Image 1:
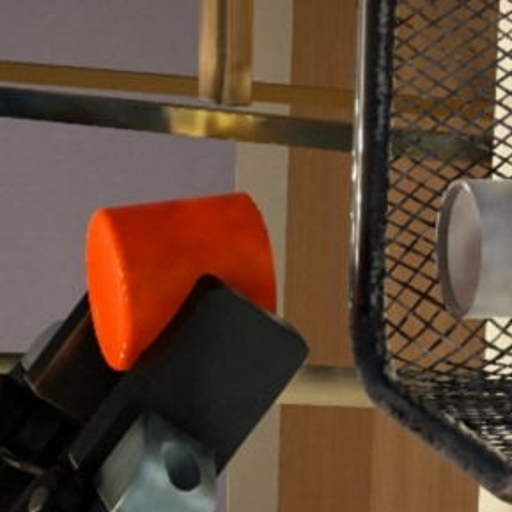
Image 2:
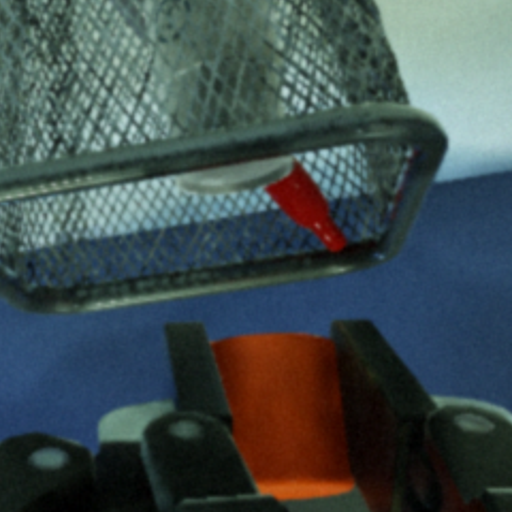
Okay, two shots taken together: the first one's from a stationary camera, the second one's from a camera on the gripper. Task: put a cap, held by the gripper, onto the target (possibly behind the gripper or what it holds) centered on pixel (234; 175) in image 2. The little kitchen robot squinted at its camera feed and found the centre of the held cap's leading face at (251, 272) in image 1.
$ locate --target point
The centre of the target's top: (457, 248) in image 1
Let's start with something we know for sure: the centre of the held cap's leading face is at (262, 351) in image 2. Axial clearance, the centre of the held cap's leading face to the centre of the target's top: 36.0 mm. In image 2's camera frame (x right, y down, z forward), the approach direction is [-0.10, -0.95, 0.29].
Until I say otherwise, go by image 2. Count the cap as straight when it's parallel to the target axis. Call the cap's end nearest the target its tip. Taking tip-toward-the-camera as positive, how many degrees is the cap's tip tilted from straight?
-5 degrees
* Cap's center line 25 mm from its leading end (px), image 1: (105, 289)
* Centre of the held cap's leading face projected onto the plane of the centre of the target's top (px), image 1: (456, 270)
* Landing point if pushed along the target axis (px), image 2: (233, 169)
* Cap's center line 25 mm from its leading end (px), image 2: (276, 492)
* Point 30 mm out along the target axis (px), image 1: (287, 249)
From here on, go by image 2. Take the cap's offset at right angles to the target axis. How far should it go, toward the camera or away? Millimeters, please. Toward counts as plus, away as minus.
-3.8 mm
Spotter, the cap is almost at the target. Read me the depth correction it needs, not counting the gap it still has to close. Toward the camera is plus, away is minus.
-3.8 mm
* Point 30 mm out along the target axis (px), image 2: (257, 323)
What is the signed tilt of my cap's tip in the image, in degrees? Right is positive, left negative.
3°
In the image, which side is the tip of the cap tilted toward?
Right
